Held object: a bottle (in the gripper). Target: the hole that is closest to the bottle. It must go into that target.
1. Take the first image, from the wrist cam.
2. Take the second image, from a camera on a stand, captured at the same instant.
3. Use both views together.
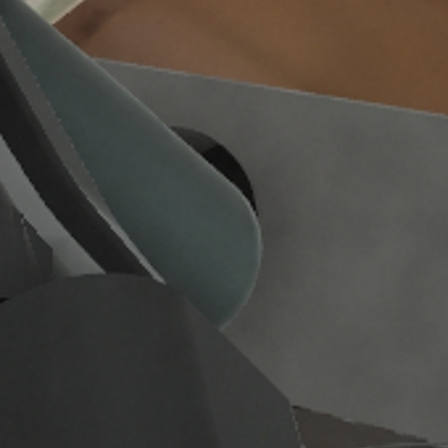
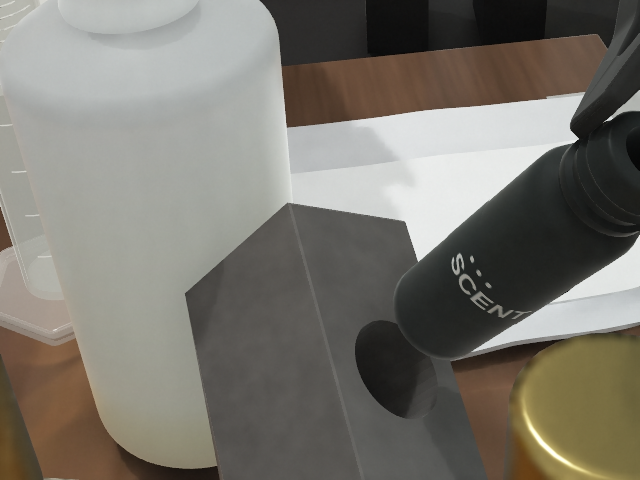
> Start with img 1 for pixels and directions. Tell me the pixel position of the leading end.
(178, 263)

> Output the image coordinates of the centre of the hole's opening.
(167, 223)

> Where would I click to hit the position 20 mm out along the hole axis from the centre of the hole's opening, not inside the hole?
(100, 219)

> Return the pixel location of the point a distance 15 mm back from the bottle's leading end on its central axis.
(122, 221)

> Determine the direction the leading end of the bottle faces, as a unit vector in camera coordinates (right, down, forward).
[0.52, 0.45, 0.73]

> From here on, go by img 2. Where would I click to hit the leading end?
(436, 313)

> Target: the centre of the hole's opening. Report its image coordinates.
(397, 368)

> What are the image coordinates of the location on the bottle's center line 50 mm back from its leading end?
(552, 227)

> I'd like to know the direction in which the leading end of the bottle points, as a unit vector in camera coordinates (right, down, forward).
[-0.35, 0.39, 0.85]

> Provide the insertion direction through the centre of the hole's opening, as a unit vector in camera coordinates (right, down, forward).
[-0.59, 0.49, 0.64]

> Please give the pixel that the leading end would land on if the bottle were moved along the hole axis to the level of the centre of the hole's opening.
(399, 337)

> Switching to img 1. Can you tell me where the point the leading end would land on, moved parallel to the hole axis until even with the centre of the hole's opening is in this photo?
(219, 264)

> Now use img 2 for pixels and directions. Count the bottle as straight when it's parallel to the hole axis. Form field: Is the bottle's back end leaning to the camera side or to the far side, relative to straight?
The back end leans 19.0° to the camera side.

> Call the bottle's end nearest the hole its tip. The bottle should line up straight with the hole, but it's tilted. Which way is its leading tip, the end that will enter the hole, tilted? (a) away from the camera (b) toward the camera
a

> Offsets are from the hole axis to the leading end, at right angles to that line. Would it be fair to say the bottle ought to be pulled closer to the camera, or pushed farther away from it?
pulled

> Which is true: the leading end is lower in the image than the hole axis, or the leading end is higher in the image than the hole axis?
Higher

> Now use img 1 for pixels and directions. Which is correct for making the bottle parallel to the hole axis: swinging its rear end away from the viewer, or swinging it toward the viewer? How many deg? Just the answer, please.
Toward, 3.9°
